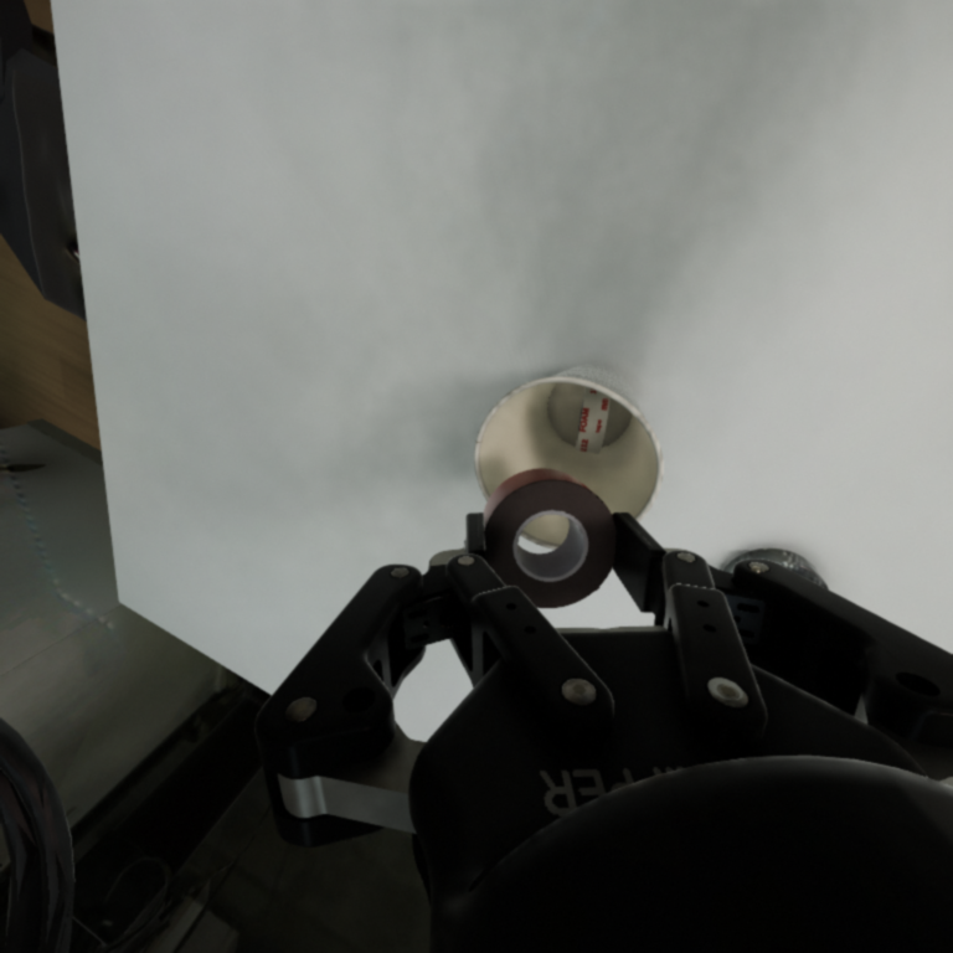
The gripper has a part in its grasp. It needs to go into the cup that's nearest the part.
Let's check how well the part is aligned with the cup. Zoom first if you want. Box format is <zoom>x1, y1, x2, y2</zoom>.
<zoom>350, 330, 750, 730</zoom>
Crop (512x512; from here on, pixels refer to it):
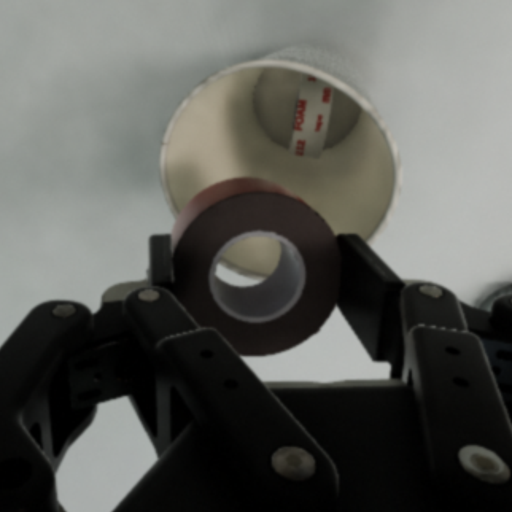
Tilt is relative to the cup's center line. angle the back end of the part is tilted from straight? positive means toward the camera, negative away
+17.5°
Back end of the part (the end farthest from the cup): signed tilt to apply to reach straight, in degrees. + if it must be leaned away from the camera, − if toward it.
17.5°
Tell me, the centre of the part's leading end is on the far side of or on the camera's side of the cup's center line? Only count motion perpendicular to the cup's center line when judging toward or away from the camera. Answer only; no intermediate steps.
Far side
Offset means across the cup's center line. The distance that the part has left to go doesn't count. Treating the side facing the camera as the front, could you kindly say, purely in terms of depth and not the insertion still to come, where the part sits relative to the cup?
Behind it
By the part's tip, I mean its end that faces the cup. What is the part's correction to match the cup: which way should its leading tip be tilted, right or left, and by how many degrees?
Right, 15.1 degrees
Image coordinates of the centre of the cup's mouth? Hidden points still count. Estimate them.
(271, 178)
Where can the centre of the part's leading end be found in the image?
(244, 252)
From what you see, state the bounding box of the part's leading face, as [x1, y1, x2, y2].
[168, 177, 319, 322]
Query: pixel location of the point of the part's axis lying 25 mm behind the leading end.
(257, 277)
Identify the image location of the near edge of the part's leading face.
(269, 180)
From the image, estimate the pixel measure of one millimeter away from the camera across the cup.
2.5
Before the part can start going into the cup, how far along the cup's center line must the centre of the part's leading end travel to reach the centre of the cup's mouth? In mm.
24.2 mm
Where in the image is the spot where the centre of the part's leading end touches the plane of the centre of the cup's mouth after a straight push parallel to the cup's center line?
(257, 223)
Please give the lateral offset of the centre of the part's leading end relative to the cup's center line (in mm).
19.4 mm
